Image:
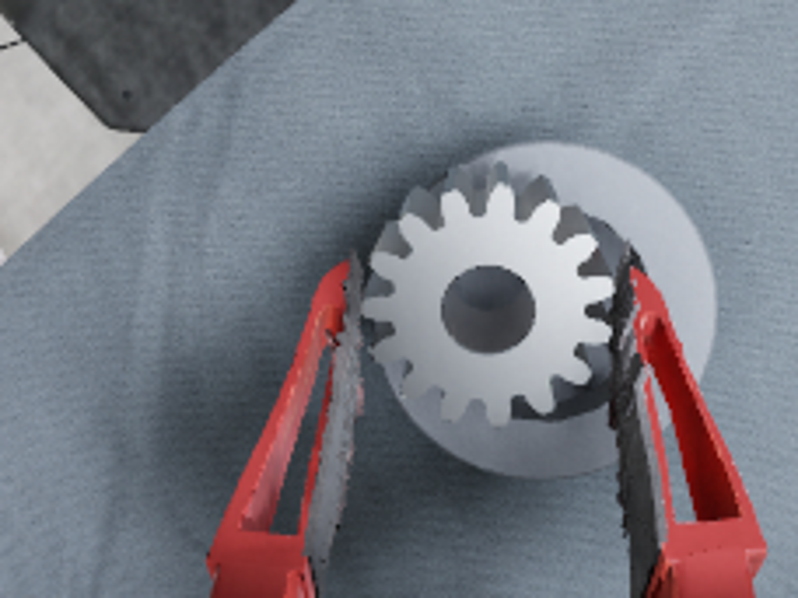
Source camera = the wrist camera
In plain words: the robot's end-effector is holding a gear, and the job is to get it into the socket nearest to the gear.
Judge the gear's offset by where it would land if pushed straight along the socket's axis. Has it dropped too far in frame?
No

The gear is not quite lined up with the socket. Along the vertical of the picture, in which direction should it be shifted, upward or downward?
Downward

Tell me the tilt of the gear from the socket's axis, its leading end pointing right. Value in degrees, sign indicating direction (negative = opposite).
-1

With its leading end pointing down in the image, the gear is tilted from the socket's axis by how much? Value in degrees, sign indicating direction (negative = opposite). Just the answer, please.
-8

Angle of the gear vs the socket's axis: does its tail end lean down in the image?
yes

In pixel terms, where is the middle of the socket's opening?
(546, 315)

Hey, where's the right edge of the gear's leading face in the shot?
(599, 270)

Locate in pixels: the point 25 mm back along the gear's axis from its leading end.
(488, 309)

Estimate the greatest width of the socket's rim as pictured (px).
220 px

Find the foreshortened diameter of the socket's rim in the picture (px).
214 px

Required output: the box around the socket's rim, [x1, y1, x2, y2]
[434, 206, 654, 421]

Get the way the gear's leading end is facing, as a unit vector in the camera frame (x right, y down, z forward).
[0.01, -0.06, 1.00]

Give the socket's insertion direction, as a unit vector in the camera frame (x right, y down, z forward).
[0.02, 0.08, 1.00]

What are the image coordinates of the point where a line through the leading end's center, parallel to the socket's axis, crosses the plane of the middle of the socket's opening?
(488, 267)

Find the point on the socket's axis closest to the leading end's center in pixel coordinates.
(547, 321)

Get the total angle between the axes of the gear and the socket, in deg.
8°
